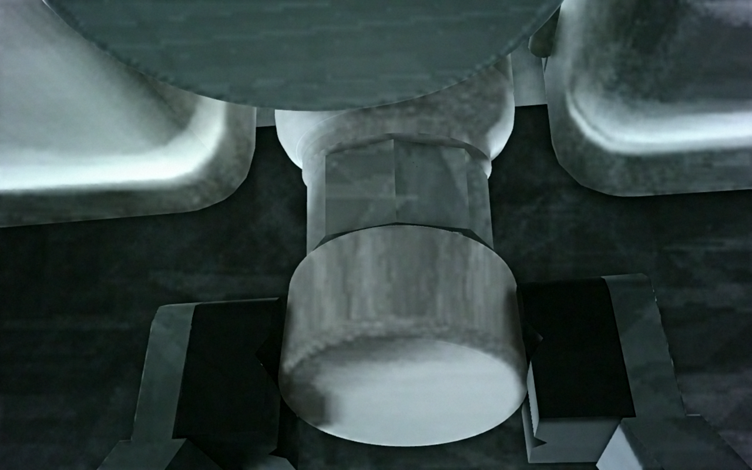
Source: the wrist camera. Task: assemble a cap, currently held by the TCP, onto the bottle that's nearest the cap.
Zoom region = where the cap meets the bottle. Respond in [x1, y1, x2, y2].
[250, 110, 550, 410]
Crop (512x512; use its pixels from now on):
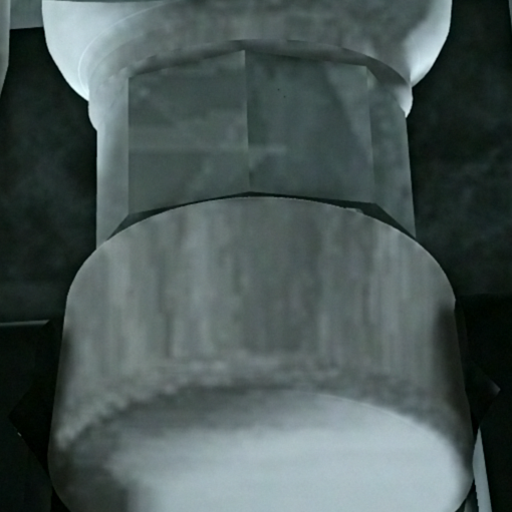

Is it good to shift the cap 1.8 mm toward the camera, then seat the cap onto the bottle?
No. Tilt the cap's rear end 21 deg away from the camera, pivoting on its leading end. Then make that move, and guide it straight on.

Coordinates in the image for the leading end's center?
(259,320)

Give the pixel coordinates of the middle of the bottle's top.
(254,245)

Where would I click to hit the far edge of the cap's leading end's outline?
(261,419)

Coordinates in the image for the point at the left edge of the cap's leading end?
(68,322)

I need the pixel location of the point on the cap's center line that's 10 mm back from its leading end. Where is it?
(260,435)

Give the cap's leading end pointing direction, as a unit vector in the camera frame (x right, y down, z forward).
[0.02, -0.76, 0.65]

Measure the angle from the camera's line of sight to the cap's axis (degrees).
55

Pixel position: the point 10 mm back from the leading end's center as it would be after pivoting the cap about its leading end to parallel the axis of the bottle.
(265,452)

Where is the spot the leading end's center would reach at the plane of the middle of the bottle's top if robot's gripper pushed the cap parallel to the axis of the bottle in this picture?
(257,252)
